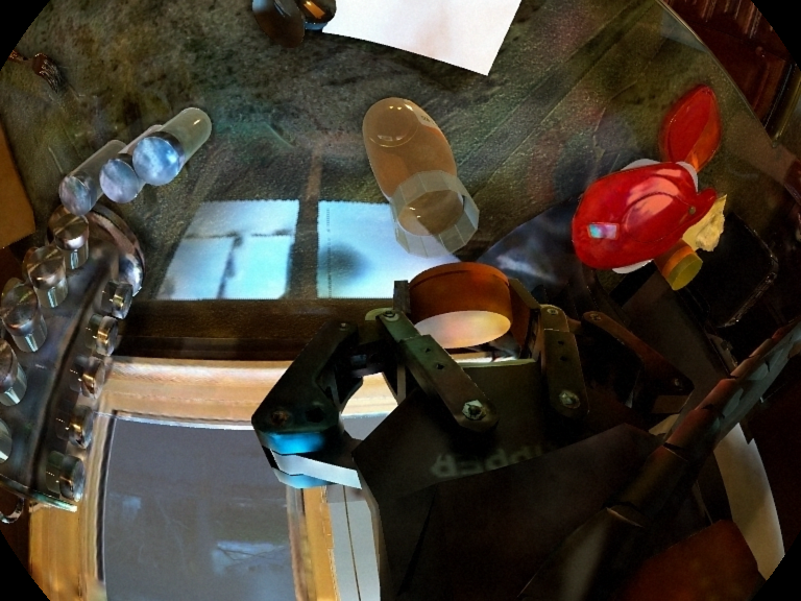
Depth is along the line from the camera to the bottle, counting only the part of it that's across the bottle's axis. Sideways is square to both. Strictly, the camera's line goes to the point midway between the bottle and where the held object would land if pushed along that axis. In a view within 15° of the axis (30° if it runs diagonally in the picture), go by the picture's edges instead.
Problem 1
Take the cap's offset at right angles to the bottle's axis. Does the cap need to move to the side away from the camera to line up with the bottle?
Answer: No
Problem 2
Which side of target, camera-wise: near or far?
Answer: Far.
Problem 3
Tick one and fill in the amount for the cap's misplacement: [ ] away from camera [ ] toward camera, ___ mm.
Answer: Away from camera, 20.0 mm
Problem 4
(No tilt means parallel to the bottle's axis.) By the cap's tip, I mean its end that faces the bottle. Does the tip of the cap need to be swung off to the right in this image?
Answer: No.
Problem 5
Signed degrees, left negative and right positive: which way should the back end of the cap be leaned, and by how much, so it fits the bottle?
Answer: +13°
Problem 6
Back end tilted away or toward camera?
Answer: away
